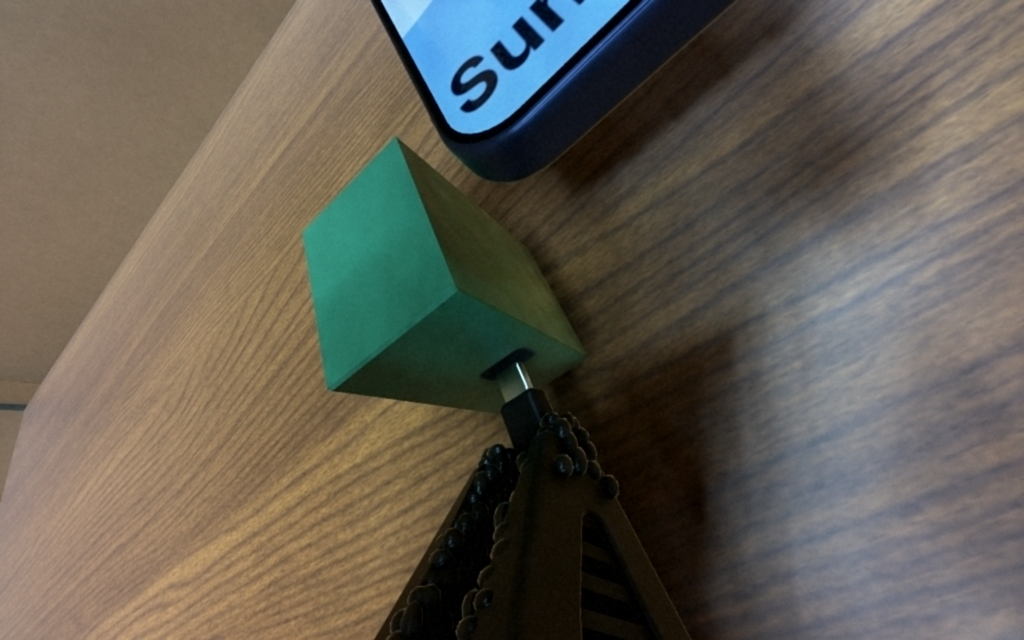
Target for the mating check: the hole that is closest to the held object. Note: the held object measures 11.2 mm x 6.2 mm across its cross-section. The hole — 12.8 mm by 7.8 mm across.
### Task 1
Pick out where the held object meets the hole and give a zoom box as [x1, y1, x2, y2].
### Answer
[430, 320, 580, 470]
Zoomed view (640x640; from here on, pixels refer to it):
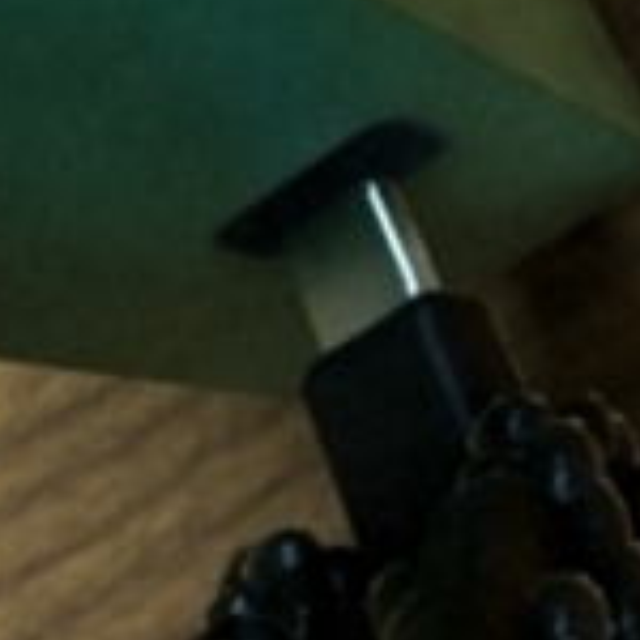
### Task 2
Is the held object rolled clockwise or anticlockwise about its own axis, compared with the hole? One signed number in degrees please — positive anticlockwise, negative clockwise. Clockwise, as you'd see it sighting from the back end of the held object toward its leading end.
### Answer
+10.5
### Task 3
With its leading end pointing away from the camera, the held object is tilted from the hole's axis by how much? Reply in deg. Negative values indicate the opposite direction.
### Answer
-5.1
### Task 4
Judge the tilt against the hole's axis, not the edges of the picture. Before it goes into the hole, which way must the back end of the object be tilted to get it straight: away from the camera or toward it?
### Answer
The back end must be tilted 5.1° toward the camera.
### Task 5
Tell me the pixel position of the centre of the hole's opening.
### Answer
(331, 191)
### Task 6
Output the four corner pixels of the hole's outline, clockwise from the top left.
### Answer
(205, 239), (384, 115), (453, 144), (283, 259)
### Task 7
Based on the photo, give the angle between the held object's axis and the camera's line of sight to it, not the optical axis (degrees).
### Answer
71.4°
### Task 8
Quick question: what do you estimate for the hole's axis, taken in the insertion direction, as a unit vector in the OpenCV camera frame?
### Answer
[-0.37, -0.79, 0.50]
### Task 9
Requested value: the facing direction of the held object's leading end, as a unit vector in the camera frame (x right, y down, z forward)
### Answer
[-0.37, -0.83, 0.42]
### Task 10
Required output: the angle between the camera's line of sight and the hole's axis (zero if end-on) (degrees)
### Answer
65.9°
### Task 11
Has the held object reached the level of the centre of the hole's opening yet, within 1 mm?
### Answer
yes
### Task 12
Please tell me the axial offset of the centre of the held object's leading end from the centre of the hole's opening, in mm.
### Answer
1 mm
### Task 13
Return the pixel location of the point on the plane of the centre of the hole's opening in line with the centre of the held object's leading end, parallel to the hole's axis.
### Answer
(329, 194)
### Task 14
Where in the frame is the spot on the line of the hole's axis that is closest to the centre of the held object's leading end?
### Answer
(334, 199)
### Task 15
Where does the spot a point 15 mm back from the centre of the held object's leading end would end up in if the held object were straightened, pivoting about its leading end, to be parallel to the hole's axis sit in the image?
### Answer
(438, 449)
